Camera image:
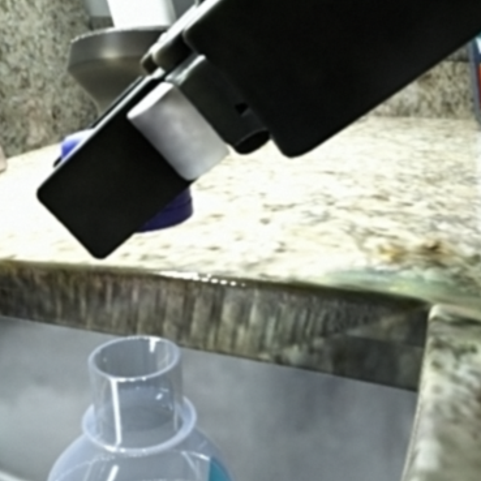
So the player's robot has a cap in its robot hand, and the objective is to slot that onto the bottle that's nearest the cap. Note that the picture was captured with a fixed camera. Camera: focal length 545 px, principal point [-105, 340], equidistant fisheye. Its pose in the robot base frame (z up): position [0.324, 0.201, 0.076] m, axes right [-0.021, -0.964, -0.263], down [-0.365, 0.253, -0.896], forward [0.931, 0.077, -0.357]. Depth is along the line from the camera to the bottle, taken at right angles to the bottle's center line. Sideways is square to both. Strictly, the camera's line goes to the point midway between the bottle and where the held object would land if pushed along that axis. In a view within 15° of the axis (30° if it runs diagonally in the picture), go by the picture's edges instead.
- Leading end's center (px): [133, 217]
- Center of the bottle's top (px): [134, 357]
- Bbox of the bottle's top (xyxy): [88, 335, 181, 381]
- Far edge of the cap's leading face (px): [130, 203]
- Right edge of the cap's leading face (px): [193, 210]
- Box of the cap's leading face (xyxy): [72, 201, 194, 236]
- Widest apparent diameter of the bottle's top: 94 px
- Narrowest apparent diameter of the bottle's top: 45 px
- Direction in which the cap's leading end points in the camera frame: [0.26, 0.89, 0.38]
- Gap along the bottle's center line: 35 mm
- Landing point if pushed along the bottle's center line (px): [147, 345]
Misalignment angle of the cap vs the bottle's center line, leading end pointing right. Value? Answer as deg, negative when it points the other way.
-1
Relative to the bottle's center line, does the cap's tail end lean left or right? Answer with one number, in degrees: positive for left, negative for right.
-1
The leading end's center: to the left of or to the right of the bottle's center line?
Right
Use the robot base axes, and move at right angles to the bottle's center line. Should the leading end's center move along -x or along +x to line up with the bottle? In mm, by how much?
4 mm -x
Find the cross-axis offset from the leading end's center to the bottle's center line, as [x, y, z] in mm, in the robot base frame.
[-4.4, 6.0, 0.0]
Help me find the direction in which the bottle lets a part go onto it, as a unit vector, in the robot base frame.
[0.00, 0.00, -1.00]
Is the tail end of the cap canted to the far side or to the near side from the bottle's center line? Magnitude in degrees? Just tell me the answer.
1° to the near side
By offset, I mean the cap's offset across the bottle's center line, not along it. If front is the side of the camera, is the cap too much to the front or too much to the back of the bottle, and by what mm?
Too much to the back, 6 mm.
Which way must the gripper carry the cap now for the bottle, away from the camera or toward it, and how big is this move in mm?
Toward the camera, 6 mm.
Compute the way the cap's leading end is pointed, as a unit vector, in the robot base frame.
[0.03, 0.01, -1.00]
